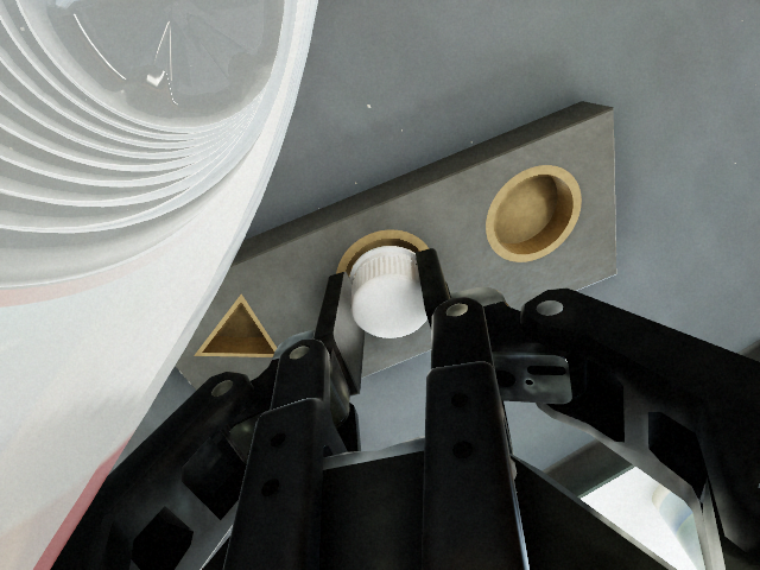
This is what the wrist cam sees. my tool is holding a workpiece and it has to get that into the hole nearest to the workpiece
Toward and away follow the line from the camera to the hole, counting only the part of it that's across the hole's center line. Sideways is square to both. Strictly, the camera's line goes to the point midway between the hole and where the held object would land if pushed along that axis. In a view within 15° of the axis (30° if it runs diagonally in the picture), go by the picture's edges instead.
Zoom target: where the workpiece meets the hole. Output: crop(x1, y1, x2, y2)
crop(300, 180, 440, 320)
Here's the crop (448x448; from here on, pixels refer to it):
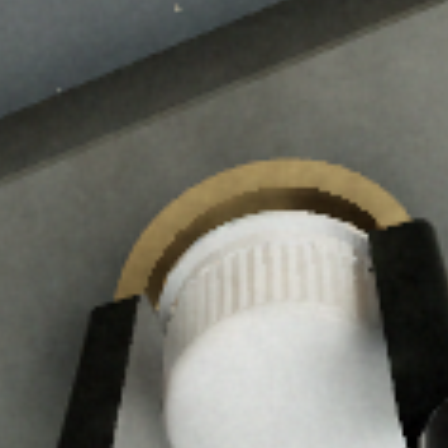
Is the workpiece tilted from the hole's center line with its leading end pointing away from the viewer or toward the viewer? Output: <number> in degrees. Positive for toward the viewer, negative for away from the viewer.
2
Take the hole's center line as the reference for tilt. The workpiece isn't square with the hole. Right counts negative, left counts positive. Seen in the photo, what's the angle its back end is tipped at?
11°
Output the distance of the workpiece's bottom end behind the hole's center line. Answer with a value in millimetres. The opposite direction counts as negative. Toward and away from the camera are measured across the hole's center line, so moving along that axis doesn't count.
-1.4
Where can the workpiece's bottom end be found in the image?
(283, 319)
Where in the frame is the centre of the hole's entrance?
(275, 311)
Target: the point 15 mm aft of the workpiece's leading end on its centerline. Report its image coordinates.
(290, 408)
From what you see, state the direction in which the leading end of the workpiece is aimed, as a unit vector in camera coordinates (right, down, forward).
[-0.03, -0.59, 0.81]
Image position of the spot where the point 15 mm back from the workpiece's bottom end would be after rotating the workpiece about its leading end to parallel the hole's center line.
(316, 394)
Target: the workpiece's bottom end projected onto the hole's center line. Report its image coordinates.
(284, 331)
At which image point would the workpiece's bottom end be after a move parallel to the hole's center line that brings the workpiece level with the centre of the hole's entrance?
(274, 299)
